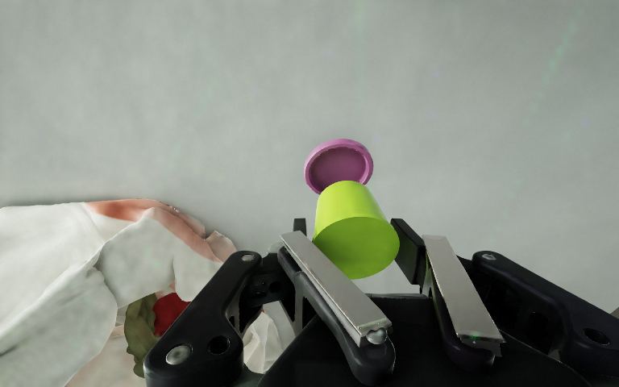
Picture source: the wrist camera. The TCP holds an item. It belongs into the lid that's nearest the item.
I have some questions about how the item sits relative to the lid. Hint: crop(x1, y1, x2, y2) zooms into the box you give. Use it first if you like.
crop(260, 110, 450, 300)
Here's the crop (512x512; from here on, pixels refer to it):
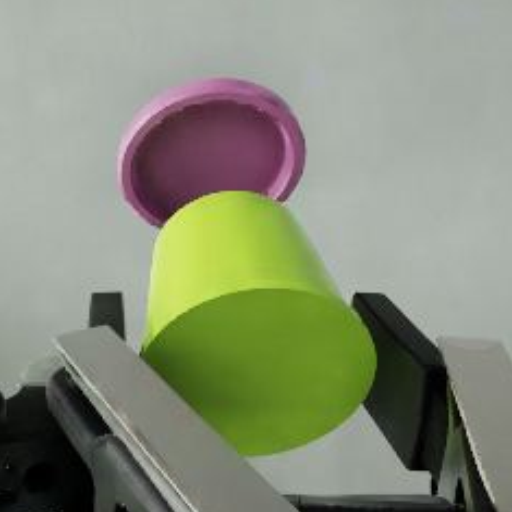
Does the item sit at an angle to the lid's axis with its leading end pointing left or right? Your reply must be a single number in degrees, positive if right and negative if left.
-3
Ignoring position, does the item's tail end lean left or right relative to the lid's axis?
right
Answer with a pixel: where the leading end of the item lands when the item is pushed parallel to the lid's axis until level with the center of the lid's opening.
(217, 195)
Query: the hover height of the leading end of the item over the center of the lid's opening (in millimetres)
24
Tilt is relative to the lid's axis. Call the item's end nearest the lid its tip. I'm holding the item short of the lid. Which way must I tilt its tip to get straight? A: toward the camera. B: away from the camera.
A
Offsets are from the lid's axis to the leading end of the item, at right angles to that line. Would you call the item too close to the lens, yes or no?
No
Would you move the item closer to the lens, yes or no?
Yes
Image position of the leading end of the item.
(228, 250)
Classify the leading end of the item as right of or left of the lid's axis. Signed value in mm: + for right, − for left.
0
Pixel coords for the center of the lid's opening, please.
(211, 168)
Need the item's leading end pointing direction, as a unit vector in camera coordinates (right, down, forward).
[-0.04, -0.51, 0.86]
